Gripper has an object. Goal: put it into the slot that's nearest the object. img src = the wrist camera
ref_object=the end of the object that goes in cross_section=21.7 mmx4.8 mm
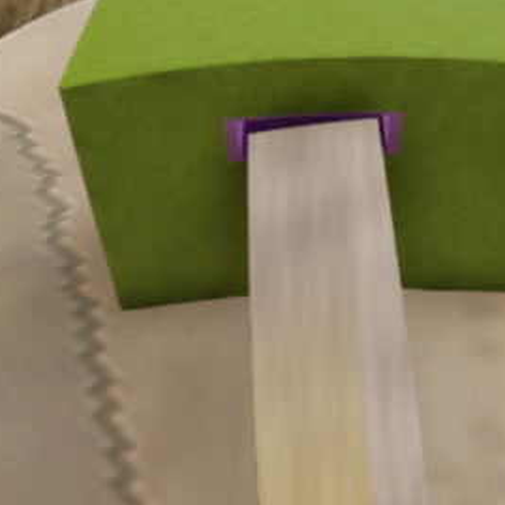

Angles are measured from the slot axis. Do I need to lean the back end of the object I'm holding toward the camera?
Yes.

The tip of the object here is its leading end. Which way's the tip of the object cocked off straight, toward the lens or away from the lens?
Toward

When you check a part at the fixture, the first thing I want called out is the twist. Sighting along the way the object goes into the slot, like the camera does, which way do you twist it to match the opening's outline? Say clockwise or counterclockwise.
clockwise

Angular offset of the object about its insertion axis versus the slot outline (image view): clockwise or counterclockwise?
counterclockwise

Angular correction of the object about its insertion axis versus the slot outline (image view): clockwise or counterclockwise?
clockwise

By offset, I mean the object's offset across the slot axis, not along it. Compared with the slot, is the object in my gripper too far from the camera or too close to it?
It's too close to the camera.

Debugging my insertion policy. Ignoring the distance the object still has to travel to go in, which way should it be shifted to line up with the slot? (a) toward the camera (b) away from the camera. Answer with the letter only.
b

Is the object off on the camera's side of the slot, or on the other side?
the camera's side

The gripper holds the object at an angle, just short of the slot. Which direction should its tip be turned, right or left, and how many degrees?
Right, 2.5 degrees

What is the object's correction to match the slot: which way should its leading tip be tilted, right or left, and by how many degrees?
Right, 2.5 degrees
